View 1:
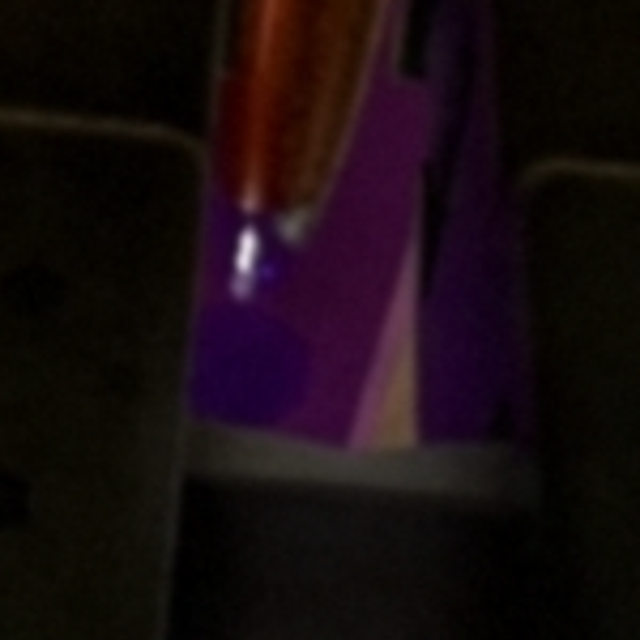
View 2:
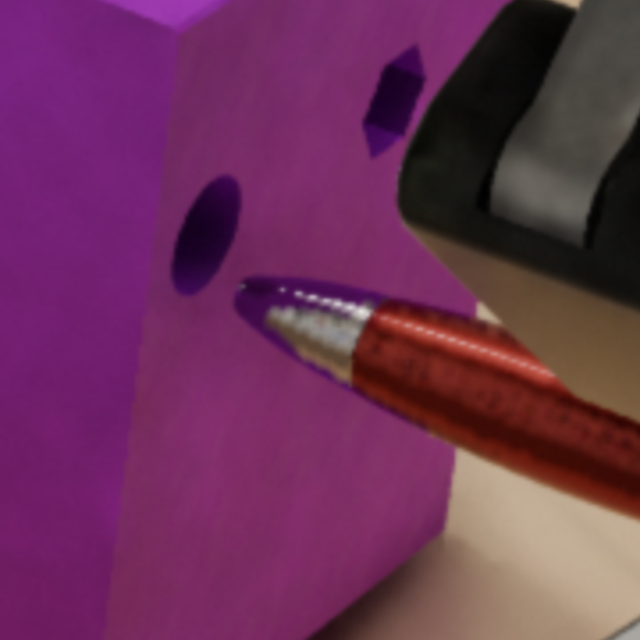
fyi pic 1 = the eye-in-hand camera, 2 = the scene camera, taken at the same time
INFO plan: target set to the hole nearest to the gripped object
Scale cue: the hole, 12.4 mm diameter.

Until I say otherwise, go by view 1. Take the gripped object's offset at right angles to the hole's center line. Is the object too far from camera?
Yes
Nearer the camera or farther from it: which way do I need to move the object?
Nearer the camera.
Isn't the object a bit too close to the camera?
No
